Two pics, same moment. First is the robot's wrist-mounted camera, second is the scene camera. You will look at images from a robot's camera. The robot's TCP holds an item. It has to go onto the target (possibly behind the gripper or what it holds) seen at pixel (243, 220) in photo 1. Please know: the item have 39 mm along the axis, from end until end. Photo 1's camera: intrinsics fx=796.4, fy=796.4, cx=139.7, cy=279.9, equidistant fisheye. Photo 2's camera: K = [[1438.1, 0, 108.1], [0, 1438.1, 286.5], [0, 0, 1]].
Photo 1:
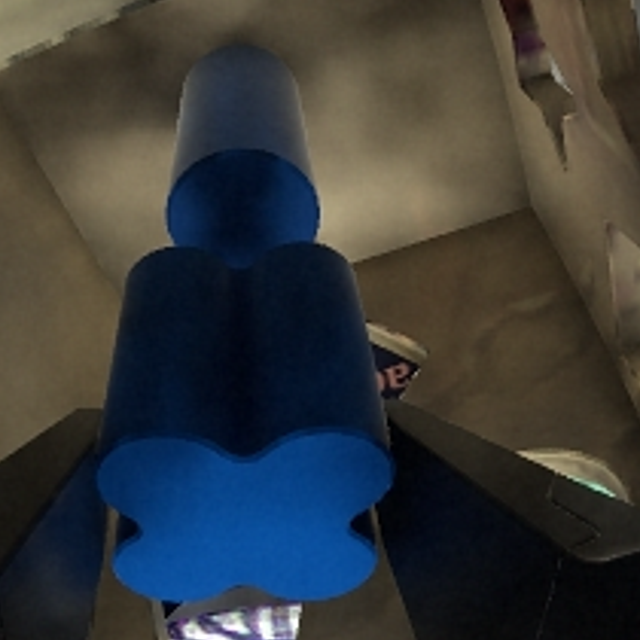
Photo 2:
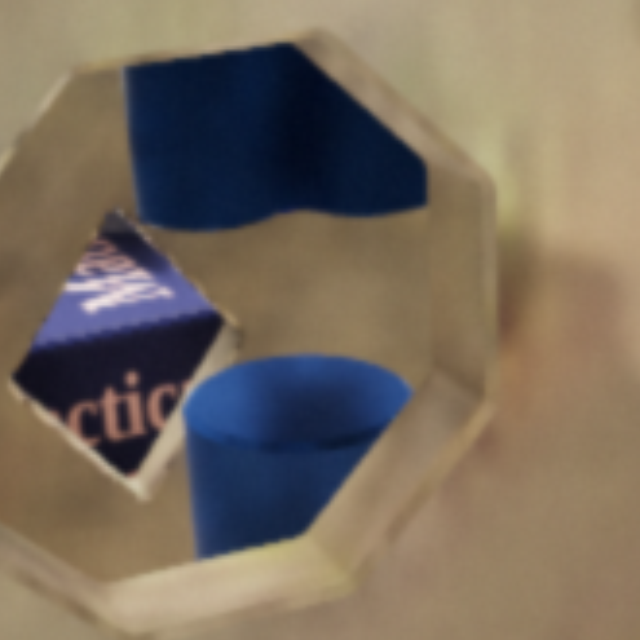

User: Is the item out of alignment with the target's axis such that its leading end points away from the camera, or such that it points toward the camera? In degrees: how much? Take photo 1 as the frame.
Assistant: 1 deg away
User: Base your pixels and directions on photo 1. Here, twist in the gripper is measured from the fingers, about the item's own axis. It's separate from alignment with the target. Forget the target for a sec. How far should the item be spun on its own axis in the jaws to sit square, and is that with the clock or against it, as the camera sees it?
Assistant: 3 degrees with the clock
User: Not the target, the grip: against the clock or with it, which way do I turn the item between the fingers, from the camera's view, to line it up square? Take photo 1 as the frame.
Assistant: with
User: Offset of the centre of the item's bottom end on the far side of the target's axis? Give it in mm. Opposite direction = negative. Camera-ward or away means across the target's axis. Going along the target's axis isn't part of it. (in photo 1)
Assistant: 5.9
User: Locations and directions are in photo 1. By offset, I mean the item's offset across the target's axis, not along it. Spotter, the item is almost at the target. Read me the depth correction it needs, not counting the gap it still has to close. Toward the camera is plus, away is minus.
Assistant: +5.9 mm
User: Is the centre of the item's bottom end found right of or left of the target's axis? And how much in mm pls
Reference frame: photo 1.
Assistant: 0.4 mm left
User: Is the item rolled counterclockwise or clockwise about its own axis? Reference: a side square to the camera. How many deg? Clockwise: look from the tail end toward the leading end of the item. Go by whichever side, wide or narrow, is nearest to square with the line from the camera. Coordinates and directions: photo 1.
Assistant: 0 deg
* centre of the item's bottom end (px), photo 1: (241, 335)
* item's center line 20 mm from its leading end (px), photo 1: (243, 423)
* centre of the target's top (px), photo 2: (297, 394)
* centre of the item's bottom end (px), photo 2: (286, 180)
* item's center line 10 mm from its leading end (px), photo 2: (280, 101)
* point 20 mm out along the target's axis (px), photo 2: (288, 242)
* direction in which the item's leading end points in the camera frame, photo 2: [0.11, 0.94, 0.33]
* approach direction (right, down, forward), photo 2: [0.09, 0.94, 0.32]
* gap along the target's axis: 26.0 mm
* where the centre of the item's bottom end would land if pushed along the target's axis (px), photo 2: (297, 376)
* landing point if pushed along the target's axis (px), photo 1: (241, 246)
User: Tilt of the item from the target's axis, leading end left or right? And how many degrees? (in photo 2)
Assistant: 1 deg right
